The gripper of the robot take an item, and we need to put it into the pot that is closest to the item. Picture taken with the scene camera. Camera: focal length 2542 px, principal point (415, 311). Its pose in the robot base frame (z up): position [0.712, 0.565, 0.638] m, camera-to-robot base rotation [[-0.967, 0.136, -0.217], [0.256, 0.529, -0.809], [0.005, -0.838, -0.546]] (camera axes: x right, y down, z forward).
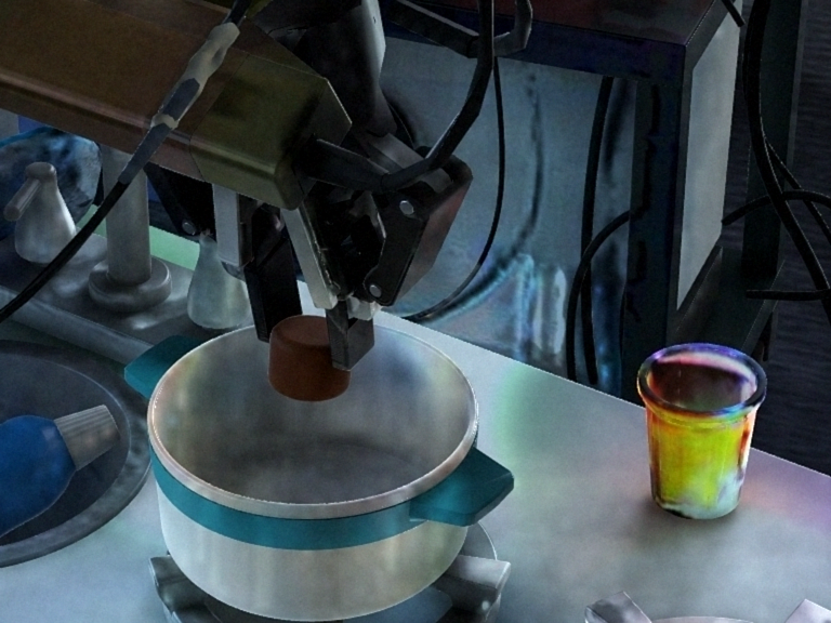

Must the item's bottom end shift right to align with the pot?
yes

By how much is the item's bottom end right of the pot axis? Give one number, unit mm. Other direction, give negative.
-1.5

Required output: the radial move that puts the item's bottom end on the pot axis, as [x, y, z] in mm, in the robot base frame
[-1.5, -0.1, 0.0]

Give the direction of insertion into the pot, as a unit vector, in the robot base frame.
[0.00, 0.00, -1.00]

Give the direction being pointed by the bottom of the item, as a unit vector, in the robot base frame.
[0.11, 0.10, -0.99]

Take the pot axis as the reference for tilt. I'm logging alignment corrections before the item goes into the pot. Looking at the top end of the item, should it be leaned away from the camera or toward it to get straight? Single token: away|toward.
toward

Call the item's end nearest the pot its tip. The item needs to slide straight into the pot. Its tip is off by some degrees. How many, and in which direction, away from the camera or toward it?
7.0 degrees, toward the camera.

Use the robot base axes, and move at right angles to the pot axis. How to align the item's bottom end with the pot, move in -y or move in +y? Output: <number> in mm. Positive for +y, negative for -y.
-0.1

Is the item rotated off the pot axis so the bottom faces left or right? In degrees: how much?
left, 4.9°

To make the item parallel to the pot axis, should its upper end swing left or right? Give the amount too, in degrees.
left, 4.9°

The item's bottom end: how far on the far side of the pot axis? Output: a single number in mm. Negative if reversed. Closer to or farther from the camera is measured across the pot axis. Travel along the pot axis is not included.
-0.4

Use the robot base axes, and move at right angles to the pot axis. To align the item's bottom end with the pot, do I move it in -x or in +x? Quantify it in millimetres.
-x, 1.5 mm
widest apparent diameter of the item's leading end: 77 px
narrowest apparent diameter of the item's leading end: 36 px
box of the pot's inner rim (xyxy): [154, 320, 470, 503]
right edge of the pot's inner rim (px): (470, 403)
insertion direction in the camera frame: [-0.01, 0.84, 0.55]
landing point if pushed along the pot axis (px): (309, 407)
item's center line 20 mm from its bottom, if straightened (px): (307, 341)
